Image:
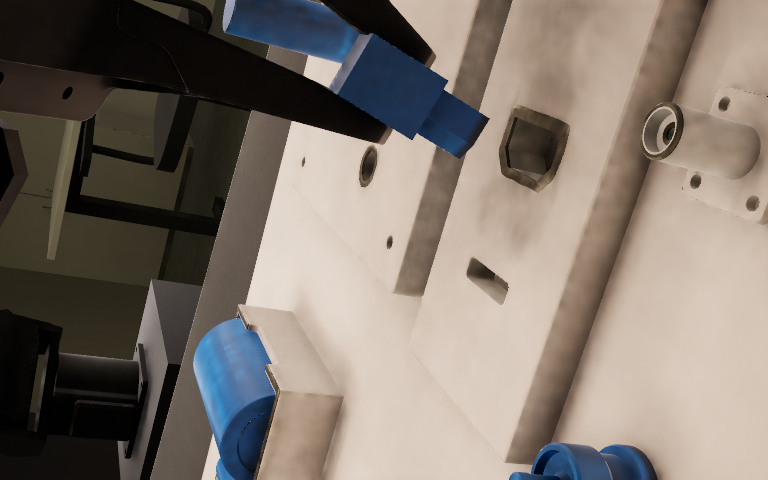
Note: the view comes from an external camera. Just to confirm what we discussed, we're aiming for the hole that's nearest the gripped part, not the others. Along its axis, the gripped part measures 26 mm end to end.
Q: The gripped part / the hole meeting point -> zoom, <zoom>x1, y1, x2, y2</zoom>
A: <zoom>280, 50, 590, 360</zoom>
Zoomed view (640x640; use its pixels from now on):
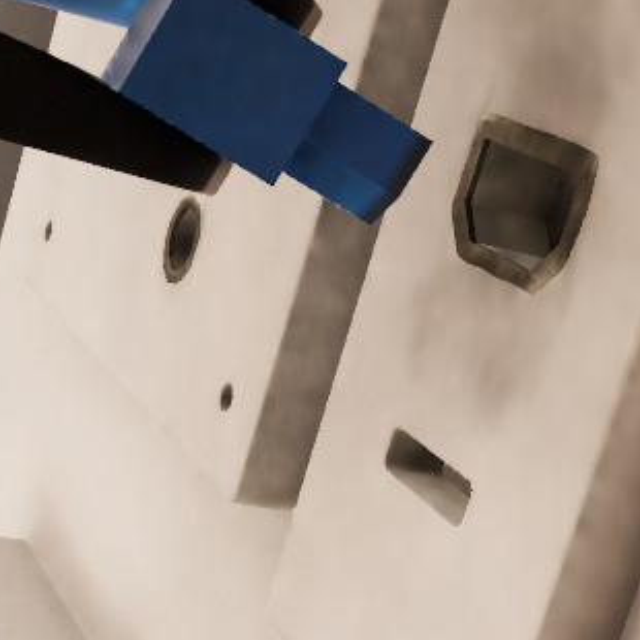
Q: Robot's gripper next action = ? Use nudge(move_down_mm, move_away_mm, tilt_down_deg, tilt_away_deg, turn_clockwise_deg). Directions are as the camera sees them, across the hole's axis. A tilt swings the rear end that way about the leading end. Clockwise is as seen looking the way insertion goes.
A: nudge(-0.2, 0.4, 18, -12, 0)
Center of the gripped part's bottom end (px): (382, 175)
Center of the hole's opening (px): (514, 206)
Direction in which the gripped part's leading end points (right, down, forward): [0.84, 0.48, 0.23]
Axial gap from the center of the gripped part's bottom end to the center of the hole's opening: 14.5 mm
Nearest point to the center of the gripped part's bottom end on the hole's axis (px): (381, 173)
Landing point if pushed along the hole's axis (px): (516, 208)
